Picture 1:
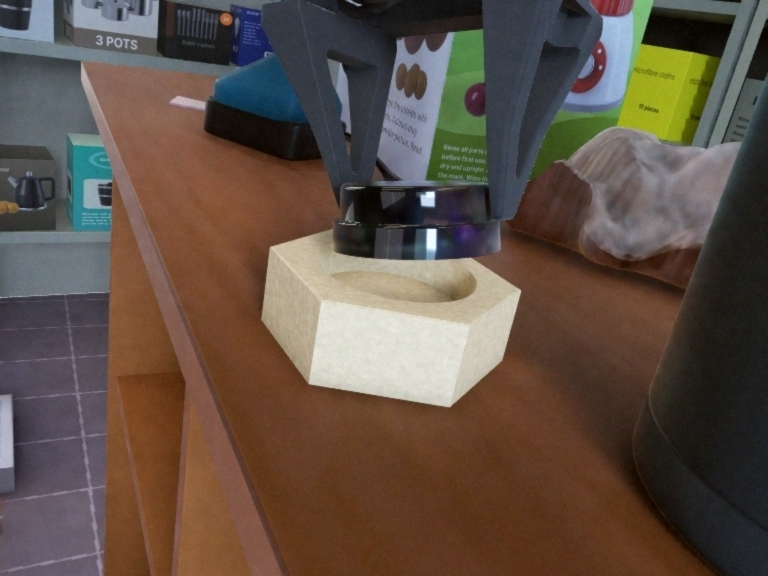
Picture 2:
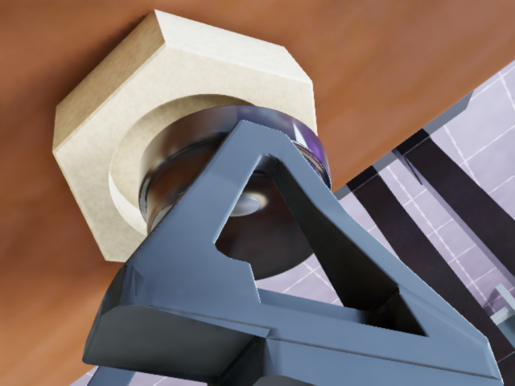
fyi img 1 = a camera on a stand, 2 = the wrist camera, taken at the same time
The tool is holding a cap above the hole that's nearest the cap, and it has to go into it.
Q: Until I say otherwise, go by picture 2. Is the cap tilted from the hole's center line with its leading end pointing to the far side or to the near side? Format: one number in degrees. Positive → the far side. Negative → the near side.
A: -10

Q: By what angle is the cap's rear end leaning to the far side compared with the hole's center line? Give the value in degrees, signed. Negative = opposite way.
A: 10

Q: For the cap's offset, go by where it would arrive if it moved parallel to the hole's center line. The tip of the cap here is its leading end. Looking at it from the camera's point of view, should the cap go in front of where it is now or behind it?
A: behind

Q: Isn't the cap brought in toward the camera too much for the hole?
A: Yes

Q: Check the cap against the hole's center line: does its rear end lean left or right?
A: Left

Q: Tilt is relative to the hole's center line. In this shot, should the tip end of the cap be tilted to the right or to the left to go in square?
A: It should be tilted to the left.
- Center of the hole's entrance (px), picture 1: (396, 267)
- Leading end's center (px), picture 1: (415, 247)
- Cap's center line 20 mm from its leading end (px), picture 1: (415, 193)
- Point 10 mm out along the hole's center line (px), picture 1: (401, 243)
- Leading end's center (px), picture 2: (234, 179)
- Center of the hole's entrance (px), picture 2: (203, 177)
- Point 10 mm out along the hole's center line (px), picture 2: (208, 193)
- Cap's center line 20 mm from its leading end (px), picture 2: (238, 227)
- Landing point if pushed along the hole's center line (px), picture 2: (226, 158)
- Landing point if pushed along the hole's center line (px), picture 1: (409, 278)
